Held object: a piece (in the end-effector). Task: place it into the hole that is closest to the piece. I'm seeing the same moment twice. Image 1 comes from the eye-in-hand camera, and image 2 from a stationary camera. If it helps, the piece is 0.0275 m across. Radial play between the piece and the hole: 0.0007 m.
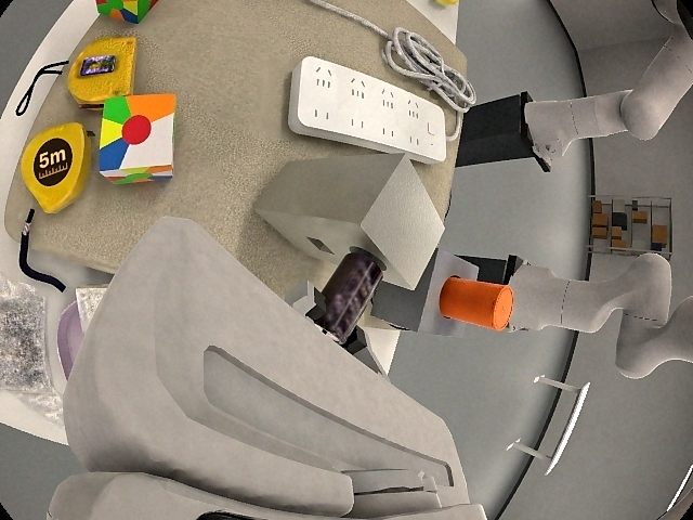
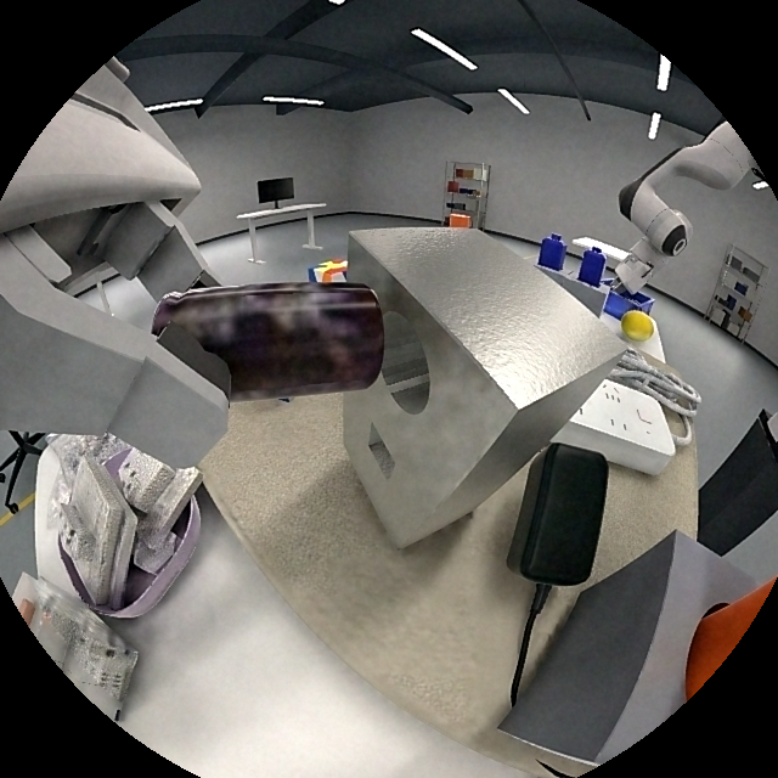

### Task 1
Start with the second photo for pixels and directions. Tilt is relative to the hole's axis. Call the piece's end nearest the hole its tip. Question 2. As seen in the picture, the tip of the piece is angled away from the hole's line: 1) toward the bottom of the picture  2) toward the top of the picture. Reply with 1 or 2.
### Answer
1
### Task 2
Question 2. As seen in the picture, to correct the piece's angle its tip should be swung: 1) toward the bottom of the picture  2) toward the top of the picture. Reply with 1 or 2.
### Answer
2
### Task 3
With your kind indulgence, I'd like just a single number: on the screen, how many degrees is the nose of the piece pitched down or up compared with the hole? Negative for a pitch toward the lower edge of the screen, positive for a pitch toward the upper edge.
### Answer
-11°
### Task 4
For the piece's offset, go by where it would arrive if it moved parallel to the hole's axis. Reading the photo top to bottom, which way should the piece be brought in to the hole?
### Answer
Toward the bottom
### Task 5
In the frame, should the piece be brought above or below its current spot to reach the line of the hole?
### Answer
Below
